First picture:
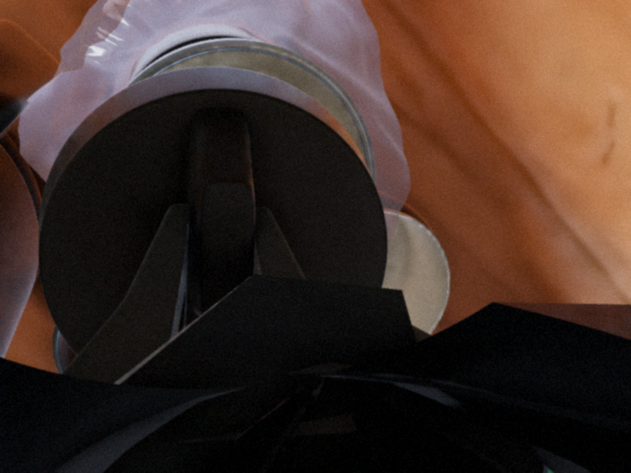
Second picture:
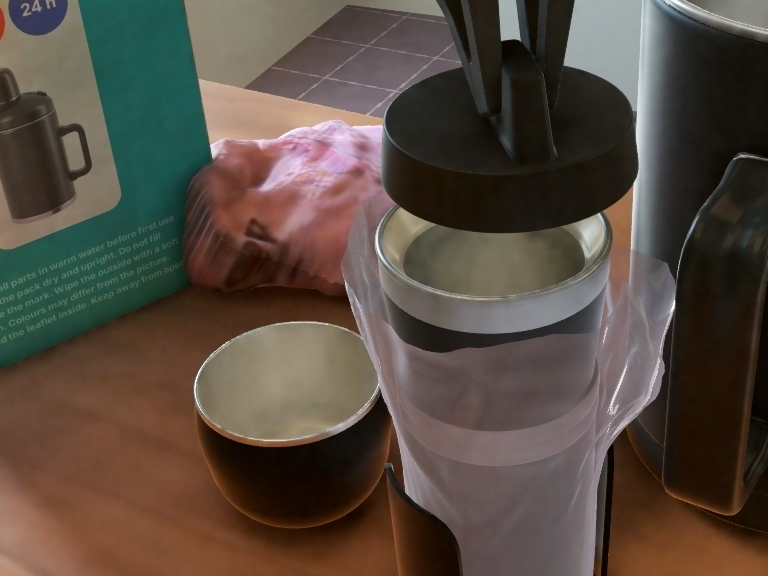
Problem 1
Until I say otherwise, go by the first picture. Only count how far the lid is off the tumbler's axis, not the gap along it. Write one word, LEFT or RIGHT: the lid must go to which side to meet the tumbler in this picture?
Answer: RIGHT

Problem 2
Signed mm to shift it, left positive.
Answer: -8 mm

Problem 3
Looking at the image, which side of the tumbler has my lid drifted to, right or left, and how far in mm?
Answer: Left, 8 mm

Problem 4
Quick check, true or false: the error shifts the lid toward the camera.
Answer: False
